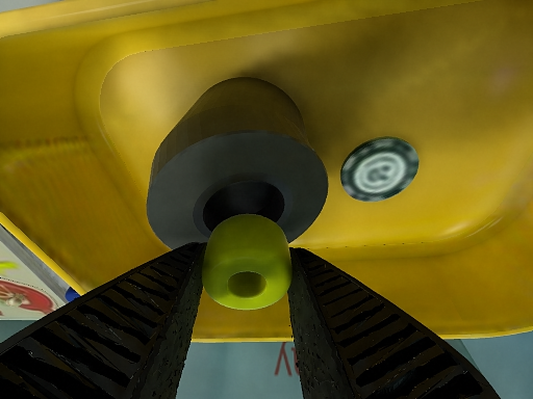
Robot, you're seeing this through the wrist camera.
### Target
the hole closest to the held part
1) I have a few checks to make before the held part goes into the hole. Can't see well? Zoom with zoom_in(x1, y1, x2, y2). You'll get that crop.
zoom_in(150, 120, 350, 320)
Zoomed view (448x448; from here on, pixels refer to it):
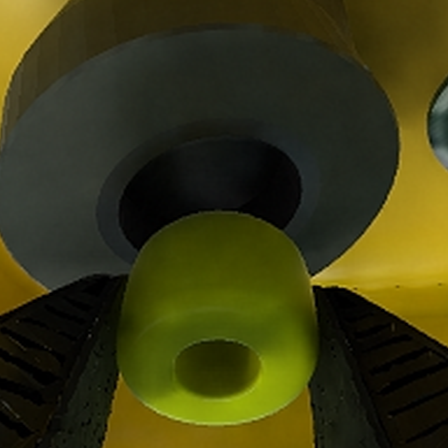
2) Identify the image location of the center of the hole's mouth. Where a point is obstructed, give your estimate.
[213, 207]
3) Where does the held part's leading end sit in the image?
[220, 272]
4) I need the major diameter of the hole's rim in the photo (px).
187 px
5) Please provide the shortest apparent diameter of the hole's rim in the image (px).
125 px
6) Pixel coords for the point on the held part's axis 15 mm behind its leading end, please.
[218, 346]
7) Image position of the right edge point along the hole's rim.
[302, 185]
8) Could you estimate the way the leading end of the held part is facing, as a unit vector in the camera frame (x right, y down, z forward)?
[-0.04, -0.54, 0.84]
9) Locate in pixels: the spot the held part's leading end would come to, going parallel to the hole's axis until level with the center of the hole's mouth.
[211, 234]
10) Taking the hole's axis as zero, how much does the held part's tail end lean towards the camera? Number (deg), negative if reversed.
13
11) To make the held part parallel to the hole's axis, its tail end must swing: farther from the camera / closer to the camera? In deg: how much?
Farther, 13°
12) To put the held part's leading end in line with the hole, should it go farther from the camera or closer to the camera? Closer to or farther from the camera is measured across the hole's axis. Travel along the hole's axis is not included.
Closer
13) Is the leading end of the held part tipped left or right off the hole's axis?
Right
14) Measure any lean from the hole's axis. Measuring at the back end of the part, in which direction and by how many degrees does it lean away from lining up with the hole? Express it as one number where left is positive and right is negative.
+10°
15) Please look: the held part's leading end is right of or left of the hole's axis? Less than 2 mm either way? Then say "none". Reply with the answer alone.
none
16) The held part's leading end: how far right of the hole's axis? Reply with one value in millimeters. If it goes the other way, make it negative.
-1.4
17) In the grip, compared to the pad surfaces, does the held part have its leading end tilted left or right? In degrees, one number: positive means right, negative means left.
0
